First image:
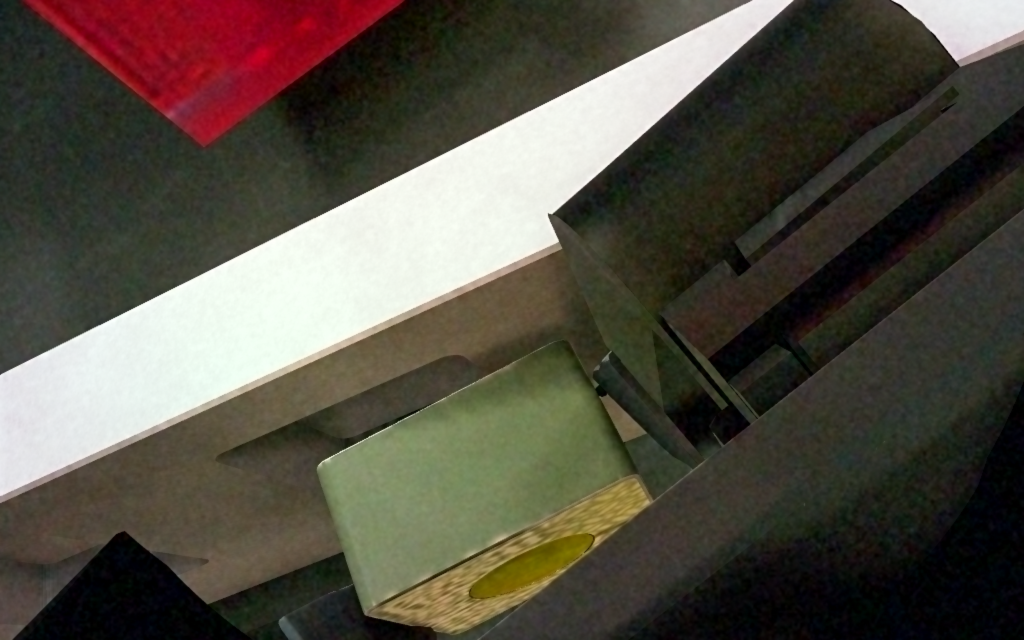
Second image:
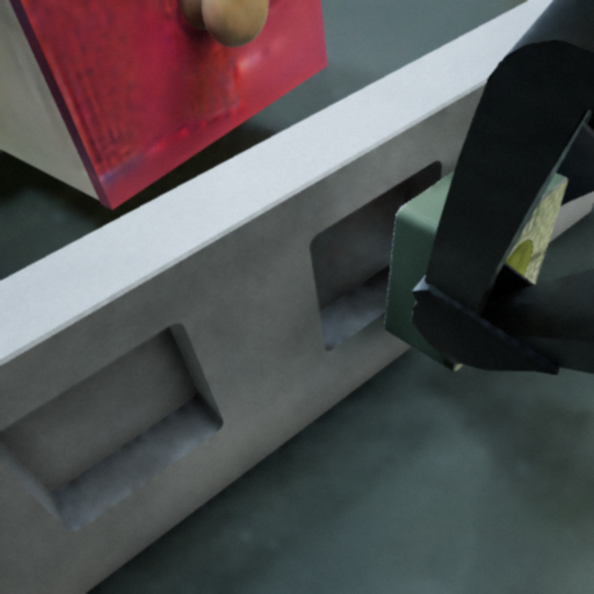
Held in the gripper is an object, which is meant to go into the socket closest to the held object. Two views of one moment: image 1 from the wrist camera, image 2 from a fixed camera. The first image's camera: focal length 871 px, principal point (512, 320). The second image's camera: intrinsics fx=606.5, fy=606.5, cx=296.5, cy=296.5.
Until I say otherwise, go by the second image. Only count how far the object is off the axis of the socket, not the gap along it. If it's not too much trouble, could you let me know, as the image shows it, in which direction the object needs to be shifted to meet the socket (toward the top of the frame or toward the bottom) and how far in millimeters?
Toward the bottom of the frame, 11.3 mm
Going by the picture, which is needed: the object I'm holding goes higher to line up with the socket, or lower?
lower
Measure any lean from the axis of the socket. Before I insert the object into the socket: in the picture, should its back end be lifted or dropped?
Dropped
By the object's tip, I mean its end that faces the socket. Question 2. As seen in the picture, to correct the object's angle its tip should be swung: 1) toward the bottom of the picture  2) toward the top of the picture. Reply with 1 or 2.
2
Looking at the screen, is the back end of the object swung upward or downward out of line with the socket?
upward
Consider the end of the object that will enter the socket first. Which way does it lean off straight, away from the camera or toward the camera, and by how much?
Toward the camera, 5.9°
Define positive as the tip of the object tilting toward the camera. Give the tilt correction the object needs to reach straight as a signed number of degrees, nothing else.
-5.9
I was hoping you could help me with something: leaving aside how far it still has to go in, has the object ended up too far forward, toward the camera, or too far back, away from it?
back
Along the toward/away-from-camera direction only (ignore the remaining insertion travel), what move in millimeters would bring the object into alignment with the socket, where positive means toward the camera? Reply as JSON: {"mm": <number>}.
{"mm": 7.0}
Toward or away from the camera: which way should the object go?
Toward the camera
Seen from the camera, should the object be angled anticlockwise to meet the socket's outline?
Yes
